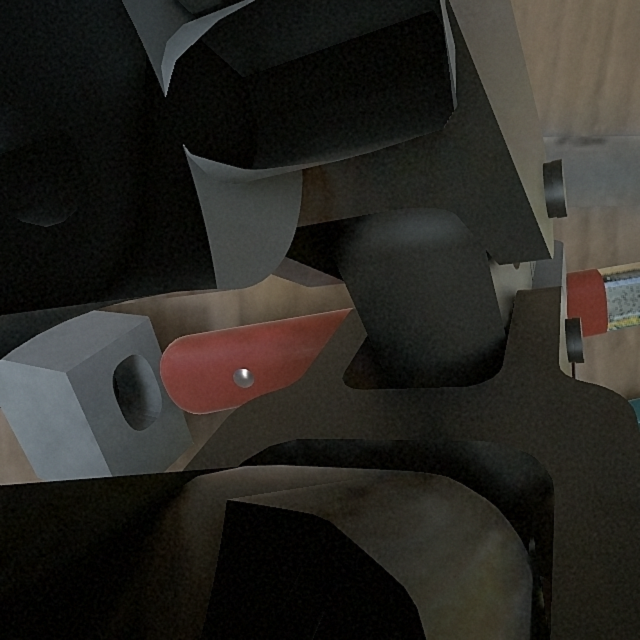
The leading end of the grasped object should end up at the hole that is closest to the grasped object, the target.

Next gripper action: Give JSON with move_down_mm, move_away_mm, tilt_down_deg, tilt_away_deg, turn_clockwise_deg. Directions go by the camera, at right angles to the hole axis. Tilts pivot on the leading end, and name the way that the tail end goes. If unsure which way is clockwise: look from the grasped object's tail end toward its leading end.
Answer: {"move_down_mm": 3.9, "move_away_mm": 2.6, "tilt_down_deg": 19, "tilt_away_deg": -14, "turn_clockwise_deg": 0}
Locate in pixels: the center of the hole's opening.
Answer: [138, 392]
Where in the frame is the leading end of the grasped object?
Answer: [167, 380]
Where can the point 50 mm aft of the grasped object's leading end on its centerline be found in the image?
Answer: [399, 339]
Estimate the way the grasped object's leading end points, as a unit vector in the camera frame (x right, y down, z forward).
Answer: [-0.96, 0.18, 0.22]
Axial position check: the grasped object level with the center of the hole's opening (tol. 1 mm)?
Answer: No
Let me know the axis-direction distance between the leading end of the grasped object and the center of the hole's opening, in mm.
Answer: 10 mm
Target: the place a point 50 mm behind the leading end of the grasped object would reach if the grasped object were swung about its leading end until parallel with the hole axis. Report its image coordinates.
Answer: [381, 420]
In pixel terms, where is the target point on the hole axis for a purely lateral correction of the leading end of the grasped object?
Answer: [171, 399]
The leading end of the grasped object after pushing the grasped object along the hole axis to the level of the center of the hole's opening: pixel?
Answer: [134, 373]
